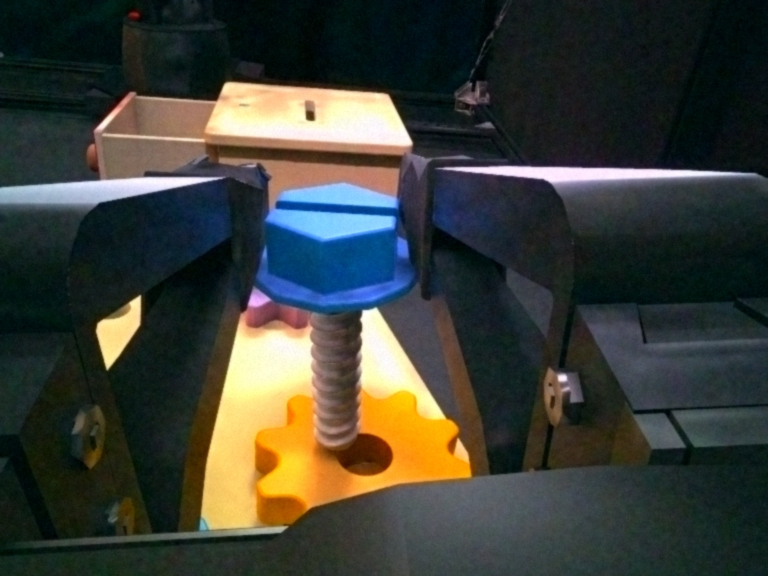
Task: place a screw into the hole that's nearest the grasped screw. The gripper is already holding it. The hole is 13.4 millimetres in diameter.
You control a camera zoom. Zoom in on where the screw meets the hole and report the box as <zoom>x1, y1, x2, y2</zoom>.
<zoom>210, 230, 450, 470</zoom>
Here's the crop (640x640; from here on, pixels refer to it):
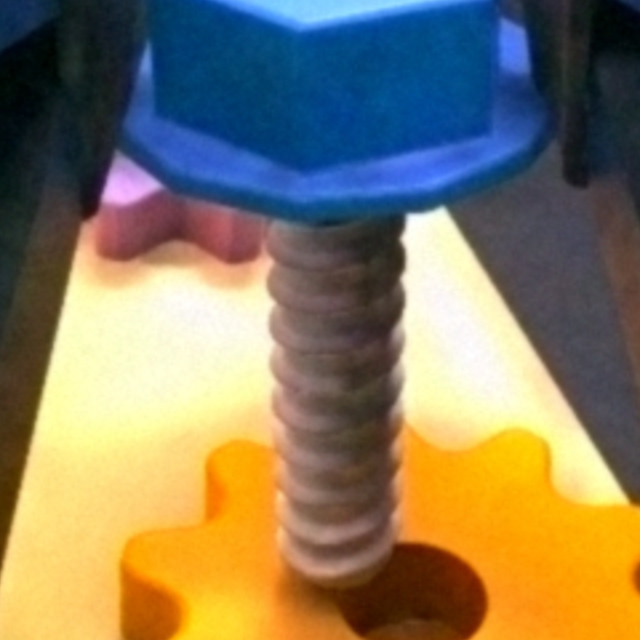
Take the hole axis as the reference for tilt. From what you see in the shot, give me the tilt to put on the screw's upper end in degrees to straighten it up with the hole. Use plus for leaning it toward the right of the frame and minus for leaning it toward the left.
4°
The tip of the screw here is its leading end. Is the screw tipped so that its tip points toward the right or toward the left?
Its tip points toward the right.
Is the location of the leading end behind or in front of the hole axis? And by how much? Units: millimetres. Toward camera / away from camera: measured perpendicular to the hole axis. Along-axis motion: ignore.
behind, 2.3 mm
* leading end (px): [339, 544]
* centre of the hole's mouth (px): [412, 596]
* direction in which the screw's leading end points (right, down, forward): [-0.03, 0.86, 0.51]
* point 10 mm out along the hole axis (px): [422, 514]
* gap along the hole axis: 3.2 mm
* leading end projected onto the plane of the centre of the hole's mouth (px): [336, 570]
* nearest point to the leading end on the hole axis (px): [415, 570]
